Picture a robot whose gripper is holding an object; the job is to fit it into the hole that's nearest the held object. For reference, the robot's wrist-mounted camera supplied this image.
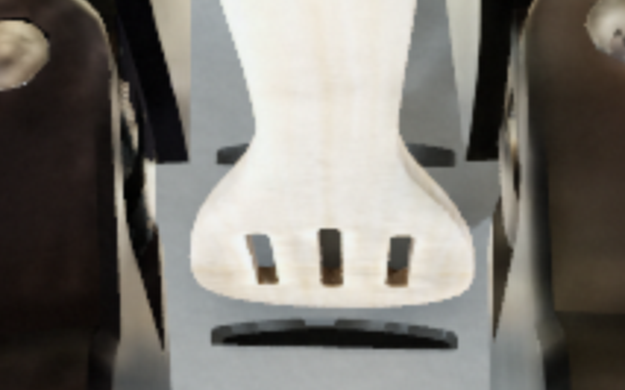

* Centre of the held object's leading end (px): (332,299)
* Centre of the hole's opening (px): (332,332)
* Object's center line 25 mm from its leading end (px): (332,278)
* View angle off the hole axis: 5 degrees
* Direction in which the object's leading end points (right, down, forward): [0.08, 0.29, 0.95]
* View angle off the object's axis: 11 degrees

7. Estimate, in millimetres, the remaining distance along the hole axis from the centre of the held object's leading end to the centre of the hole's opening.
Hard to tell when looking along the axis: probably 0 to 22 mm. A look from the side would help.
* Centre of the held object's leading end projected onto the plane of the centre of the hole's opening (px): (333,300)
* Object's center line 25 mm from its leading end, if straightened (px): (329,286)

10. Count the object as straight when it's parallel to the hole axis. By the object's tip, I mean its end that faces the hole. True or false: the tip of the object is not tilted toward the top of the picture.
True

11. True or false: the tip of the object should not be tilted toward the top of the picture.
False

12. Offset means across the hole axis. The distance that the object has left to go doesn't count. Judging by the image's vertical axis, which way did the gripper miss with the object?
Up

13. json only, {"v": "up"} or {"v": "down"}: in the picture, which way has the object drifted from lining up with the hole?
{"v": "up"}

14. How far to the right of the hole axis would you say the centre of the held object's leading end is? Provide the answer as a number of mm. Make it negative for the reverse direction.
+0.1

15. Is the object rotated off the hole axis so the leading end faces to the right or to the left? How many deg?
1 degree left
